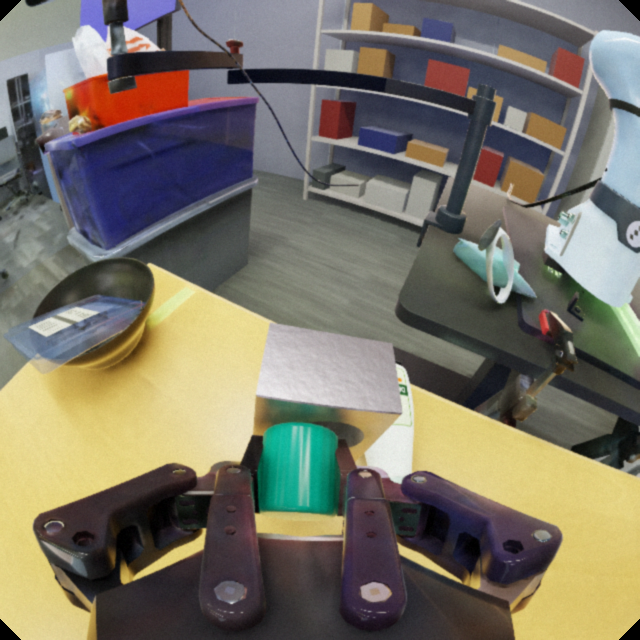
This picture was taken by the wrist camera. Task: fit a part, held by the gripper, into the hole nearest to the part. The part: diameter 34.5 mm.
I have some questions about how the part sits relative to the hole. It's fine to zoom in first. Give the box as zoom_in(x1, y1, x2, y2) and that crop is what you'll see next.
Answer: zoom_in(180, 380, 380, 580)
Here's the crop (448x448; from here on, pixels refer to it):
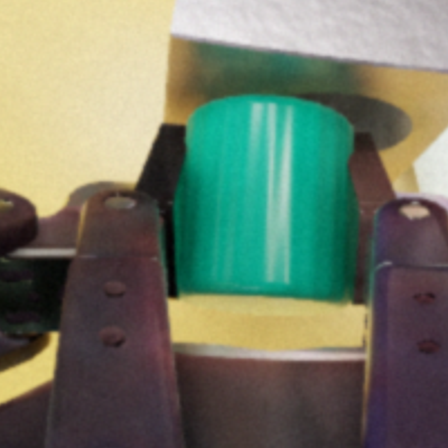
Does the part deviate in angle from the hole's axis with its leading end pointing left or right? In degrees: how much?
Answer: 1 degree left
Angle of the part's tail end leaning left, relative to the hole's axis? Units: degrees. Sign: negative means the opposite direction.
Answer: -1
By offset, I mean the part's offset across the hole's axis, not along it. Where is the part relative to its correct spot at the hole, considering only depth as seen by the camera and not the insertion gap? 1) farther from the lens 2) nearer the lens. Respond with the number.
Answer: 2
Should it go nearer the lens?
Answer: No
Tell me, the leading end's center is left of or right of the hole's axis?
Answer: left
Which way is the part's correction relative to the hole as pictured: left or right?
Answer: Right
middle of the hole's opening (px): (328, 128)
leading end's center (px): (270, 126)
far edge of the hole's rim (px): (324, 157)
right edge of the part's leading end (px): (353, 128)
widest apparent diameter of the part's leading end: 165 px
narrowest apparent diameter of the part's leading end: 63 px
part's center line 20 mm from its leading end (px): (265, 217)
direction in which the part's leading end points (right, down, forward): [0.02, -0.71, 0.70]
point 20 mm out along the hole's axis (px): (325, 214)
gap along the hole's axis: 3.3 mm
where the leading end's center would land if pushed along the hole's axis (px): (271, 112)
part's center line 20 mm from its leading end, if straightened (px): (264, 217)
